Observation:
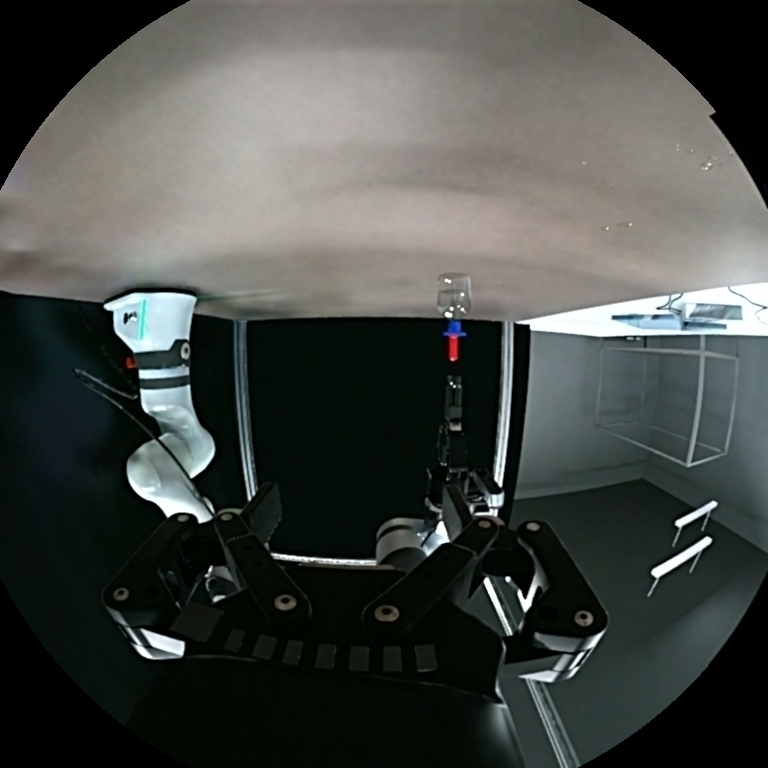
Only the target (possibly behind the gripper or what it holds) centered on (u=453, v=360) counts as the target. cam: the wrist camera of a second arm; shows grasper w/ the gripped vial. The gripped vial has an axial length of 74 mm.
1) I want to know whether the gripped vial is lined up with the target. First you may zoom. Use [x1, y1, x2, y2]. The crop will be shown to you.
[410, 330, 510, 430]
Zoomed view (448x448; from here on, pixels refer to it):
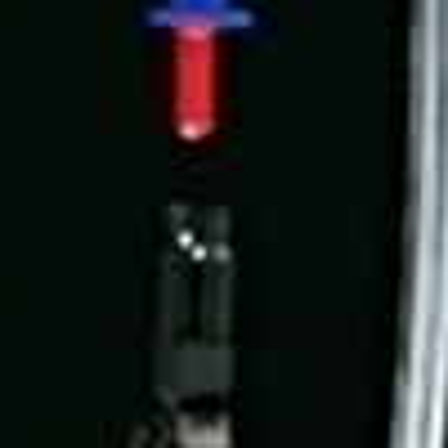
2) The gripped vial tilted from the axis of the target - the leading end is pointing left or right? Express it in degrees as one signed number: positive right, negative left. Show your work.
Leading end at x=199, y=206
30 mm back along its center line: x=196, y=284
If it were straight, that would be at x=196, y=284
The difference has a component of 0.4 px left
At about 2.59 px/mm, that's 0.4 / 2.59 = 0.2 mm
Its tail end leans asin(0.2 / 30) = 0° that way
Final answer: 0
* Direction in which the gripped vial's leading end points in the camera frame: [0.01, -0.99, -0.11]
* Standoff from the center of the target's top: 27.2 mm
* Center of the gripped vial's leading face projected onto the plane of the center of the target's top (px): x=201, y=135
